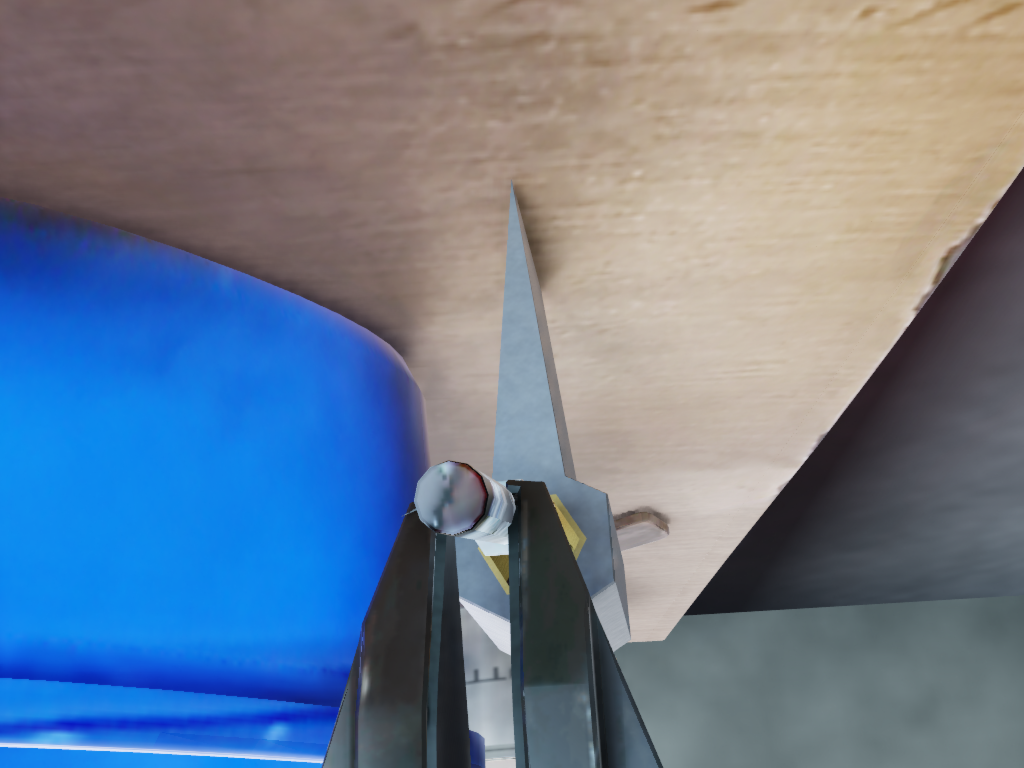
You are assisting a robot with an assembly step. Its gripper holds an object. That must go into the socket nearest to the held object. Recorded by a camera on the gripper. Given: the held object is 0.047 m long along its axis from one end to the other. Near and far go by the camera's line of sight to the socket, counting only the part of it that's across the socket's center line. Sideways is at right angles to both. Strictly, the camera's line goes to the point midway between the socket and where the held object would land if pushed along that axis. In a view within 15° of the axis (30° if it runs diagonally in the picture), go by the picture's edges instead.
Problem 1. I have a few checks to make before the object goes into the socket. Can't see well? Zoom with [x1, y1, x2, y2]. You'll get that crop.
[330, 250, 700, 620]
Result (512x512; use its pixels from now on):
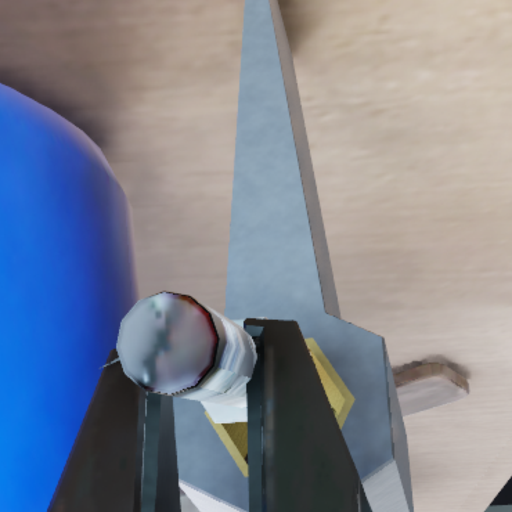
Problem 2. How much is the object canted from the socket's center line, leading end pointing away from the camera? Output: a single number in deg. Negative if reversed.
15
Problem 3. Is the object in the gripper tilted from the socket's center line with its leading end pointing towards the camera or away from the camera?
away
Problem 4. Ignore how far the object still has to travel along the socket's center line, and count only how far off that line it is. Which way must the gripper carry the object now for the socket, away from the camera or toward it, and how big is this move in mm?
Away from the camera, 2.3 mm.
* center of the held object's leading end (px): [244, 371]
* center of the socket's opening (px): [279, 406]
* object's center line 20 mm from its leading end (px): [217, 361]
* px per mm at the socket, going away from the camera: 8.2
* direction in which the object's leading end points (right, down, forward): [0.11, 0.17, 0.98]
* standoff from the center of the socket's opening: 21.6 mm
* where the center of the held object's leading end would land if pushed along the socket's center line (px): [274, 429]
